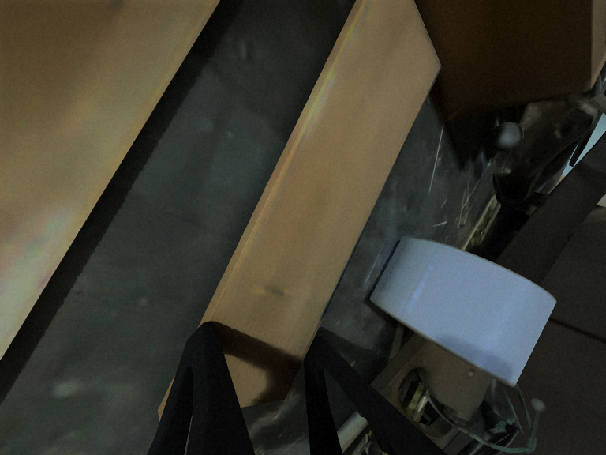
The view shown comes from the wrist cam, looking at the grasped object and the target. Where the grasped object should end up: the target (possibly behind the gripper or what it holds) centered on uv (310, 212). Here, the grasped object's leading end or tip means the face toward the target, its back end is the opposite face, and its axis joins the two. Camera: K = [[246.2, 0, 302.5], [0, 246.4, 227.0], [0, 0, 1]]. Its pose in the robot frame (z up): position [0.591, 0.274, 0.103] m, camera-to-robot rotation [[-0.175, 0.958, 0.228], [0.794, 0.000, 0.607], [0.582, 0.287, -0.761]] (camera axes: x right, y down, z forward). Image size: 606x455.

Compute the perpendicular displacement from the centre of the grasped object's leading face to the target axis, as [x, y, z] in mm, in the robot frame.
[3.8, -0.7, 0.0]
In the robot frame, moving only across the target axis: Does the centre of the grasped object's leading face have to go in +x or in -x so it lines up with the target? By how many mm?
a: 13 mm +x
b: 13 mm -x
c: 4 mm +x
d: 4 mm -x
c
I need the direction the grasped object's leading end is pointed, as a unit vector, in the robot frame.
[0.02, 0.00, -1.00]
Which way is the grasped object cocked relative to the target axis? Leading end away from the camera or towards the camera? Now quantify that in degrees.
0 deg
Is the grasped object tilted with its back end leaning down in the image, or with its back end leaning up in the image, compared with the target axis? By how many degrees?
1 deg up
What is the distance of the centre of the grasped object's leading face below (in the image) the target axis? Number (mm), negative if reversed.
-4
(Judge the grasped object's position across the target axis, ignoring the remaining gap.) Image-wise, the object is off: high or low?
High
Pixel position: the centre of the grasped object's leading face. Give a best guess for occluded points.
(320, 209)
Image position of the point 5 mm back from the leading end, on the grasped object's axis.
(326, 211)
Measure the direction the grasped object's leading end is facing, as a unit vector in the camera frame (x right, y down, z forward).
[-0.58, -0.27, 0.77]
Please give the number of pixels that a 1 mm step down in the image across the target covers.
1.8
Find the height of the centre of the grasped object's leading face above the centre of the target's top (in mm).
7
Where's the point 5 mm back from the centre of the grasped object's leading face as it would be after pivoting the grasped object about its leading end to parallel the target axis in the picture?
(326, 211)
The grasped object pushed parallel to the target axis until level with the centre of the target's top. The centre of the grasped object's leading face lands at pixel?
(312, 206)
